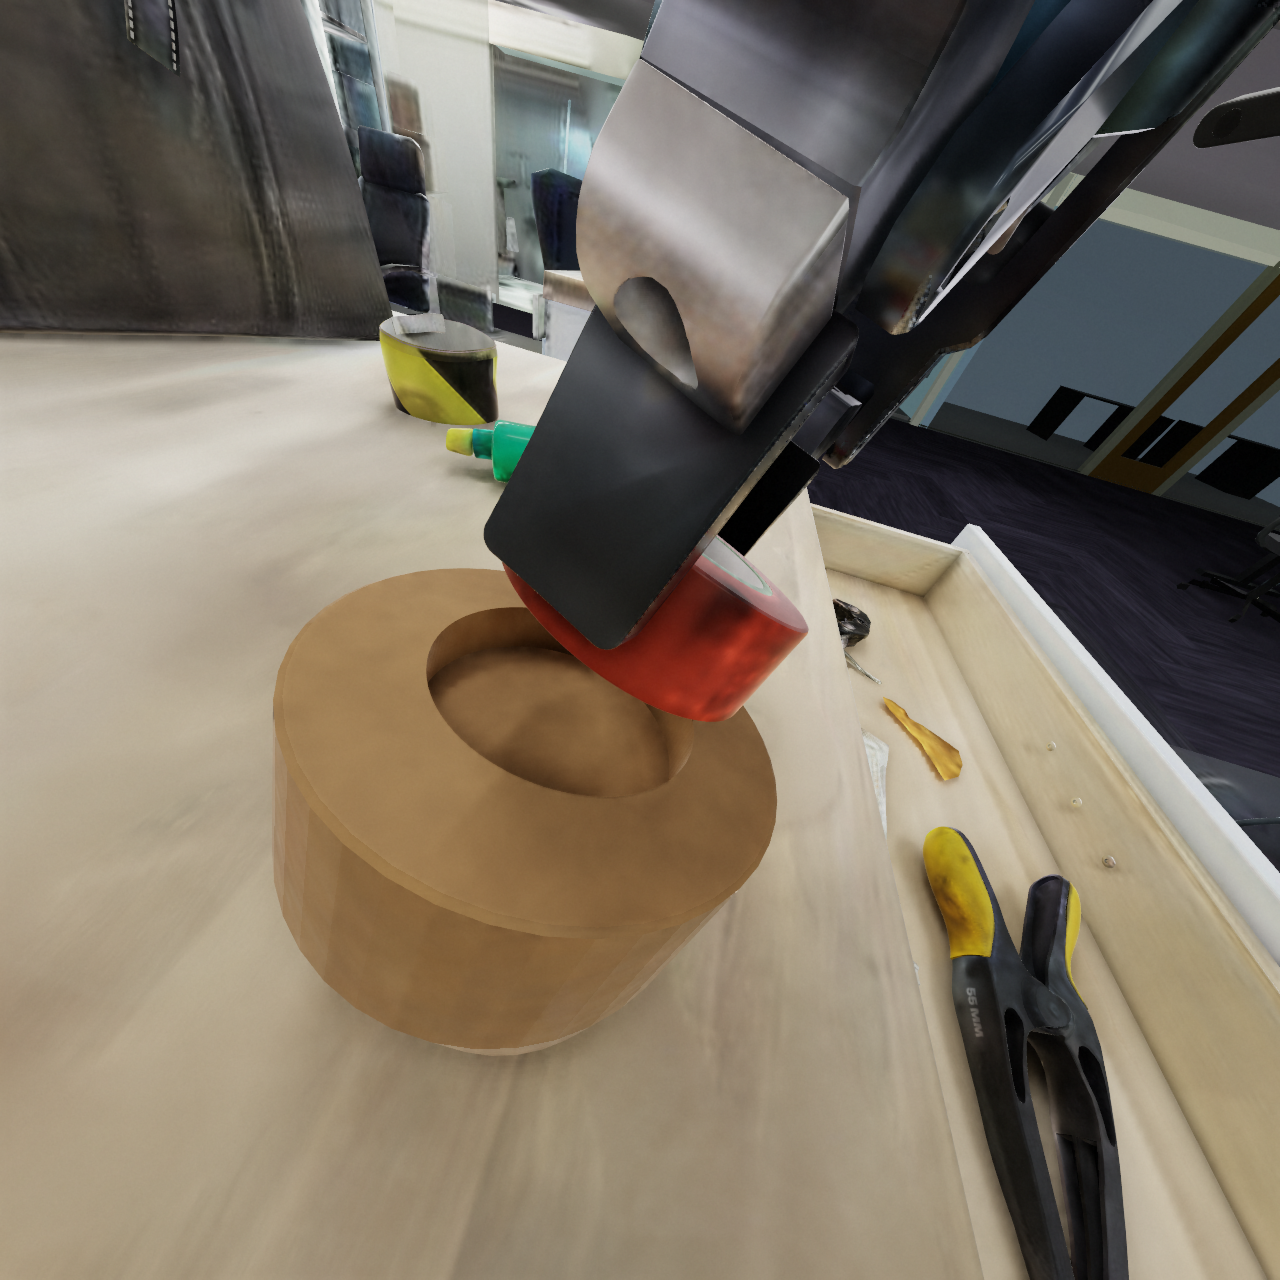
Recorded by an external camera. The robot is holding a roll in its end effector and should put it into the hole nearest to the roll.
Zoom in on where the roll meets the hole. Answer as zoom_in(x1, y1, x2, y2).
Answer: zoom_in(260, 380, 840, 960)
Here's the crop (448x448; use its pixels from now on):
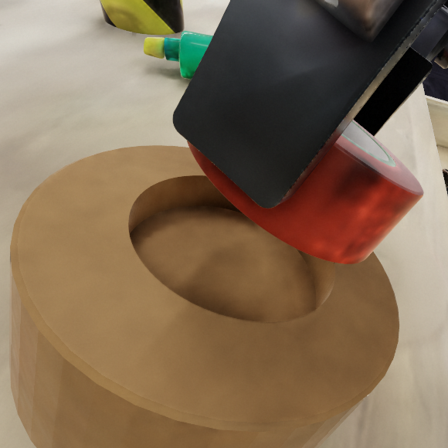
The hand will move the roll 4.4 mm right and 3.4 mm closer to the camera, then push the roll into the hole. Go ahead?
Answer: Not yet. That move goes the wrong way. Tilt the roll's rear end 12° left and 3° closer to the camera, pivoting on its leading end. Move the roll 4.4 mm left and 3.4 mm closer to the camera. Then slide it straight in.
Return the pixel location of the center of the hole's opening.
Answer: (243, 232)
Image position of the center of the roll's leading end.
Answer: (286, 180)
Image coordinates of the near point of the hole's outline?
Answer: (204, 308)
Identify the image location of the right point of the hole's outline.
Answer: (337, 273)
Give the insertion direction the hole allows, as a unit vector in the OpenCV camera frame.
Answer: [-0.40, 0.80, 0.44]
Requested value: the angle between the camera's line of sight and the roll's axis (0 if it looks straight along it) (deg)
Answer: 70
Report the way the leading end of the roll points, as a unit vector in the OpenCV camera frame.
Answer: [-0.58, 0.72, 0.38]
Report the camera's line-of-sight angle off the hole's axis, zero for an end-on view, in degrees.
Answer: 55
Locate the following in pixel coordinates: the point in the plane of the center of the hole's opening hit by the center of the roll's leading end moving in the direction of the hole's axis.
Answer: (261, 232)
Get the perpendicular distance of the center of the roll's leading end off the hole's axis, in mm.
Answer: 5.5
